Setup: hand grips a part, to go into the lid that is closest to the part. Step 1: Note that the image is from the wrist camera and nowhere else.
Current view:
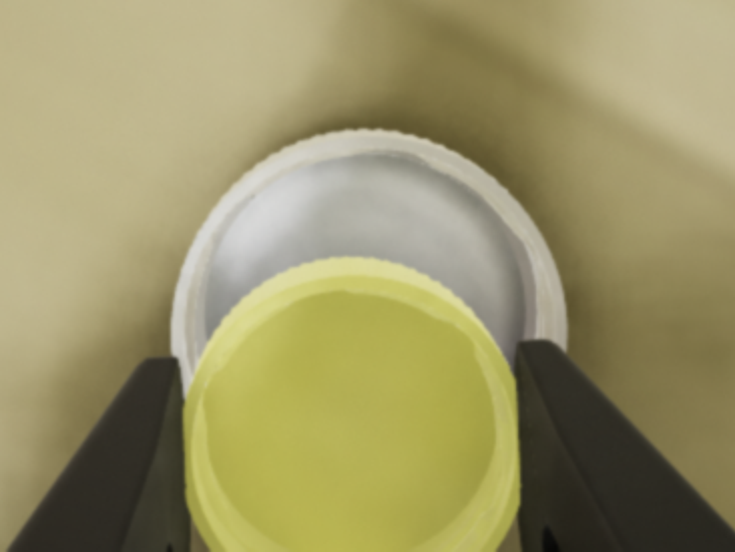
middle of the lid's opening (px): (369, 334)
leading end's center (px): (350, 412)
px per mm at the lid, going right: 10.0
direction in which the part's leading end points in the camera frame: [-0.01, -0.03, 1.00]

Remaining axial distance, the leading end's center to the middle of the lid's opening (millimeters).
Hard to tell when looking along the axis: roughly 3 to 17 mm. A look from the side would settle it.
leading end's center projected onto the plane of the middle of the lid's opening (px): (347, 383)
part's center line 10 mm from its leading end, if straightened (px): (354, 448)

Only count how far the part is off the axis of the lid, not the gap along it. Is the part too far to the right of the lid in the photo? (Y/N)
N

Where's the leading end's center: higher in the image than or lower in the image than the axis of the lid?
lower

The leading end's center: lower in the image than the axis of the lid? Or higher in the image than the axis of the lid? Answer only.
lower

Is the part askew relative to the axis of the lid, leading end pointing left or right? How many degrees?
right, 0.3 degrees
